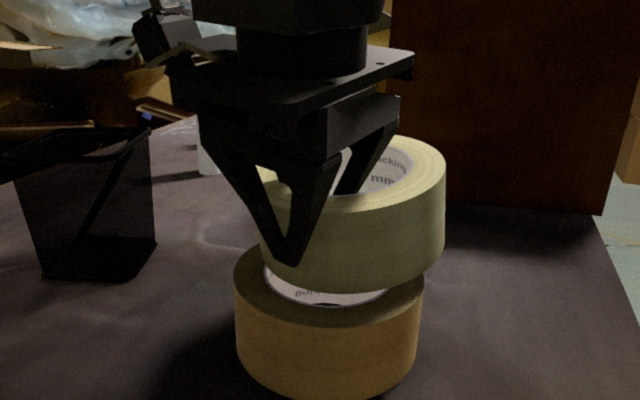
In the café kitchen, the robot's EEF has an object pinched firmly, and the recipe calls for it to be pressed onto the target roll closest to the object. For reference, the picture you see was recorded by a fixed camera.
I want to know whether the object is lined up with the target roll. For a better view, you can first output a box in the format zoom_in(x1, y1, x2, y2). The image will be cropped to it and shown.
zoom_in(120, 20, 500, 400)
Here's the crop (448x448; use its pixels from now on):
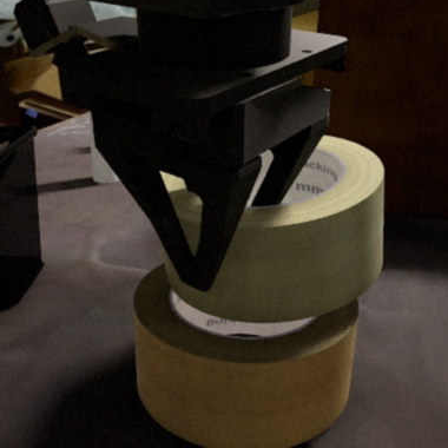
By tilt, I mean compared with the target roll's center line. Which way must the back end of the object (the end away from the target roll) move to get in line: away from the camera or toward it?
Away from the camera
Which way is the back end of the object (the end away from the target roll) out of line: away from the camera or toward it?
Toward it
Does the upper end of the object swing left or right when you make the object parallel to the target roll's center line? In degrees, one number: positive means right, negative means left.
7
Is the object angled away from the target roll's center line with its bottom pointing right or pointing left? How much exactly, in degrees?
right, 7°
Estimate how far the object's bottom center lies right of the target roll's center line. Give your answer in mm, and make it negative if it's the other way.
13
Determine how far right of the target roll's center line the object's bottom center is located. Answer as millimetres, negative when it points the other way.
13
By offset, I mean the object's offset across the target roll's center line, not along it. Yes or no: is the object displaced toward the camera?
No
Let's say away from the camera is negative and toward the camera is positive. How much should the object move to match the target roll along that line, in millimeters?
+19 mm
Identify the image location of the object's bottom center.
(272, 256)
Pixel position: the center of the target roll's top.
(246, 294)
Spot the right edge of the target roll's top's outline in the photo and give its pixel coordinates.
(358, 300)
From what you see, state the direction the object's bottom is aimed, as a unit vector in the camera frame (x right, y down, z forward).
[0.10, 0.89, 0.45]
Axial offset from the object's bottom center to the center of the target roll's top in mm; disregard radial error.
13 mm
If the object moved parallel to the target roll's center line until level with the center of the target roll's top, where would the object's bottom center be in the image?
(271, 277)
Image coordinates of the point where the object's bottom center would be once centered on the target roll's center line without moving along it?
(246, 271)
